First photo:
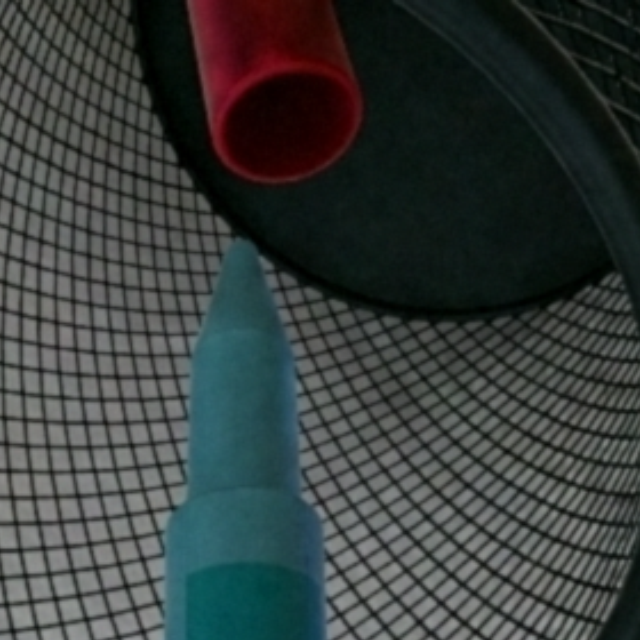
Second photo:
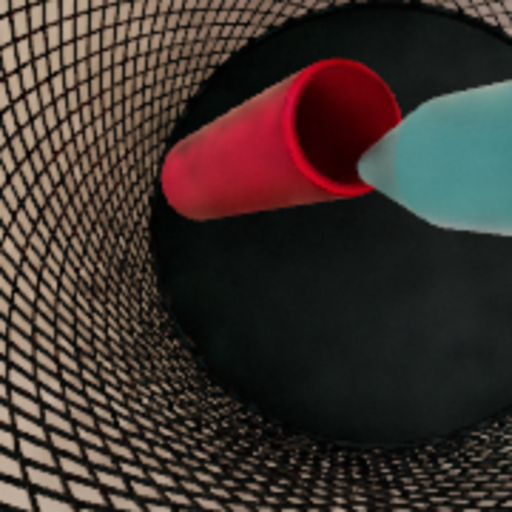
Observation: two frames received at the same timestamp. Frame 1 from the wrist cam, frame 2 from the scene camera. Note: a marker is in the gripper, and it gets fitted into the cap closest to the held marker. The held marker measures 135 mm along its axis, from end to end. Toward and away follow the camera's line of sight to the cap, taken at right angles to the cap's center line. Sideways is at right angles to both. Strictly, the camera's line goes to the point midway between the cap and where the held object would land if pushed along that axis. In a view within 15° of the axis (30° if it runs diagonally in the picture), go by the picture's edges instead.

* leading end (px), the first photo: (241, 247)
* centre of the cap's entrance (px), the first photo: (288, 125)
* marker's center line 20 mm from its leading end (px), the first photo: (243, 402)
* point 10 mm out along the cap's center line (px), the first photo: (305, 194)
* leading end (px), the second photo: (369, 167)
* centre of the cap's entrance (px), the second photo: (348, 125)
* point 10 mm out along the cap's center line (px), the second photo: (401, 109)
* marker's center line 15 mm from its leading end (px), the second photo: (454, 161)
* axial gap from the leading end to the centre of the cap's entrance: 11.6 mm
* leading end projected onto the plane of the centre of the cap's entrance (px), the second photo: (309, 182)
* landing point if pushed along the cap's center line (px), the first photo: (223, 168)
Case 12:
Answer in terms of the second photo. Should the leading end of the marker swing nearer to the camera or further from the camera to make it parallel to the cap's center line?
nearer
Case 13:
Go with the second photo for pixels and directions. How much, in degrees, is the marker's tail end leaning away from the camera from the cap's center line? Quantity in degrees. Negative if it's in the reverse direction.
-9
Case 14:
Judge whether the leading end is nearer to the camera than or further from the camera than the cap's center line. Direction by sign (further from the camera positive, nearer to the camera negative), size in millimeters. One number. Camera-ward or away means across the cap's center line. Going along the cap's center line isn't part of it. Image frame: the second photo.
-7.0
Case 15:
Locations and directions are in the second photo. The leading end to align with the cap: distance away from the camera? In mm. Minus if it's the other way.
7.0
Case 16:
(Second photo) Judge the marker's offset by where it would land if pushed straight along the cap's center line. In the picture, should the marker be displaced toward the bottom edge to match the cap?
No
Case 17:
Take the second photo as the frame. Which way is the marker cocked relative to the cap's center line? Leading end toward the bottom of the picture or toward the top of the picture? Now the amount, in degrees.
4° up
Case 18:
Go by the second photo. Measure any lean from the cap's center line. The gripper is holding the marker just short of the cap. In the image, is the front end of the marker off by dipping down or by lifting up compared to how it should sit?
up
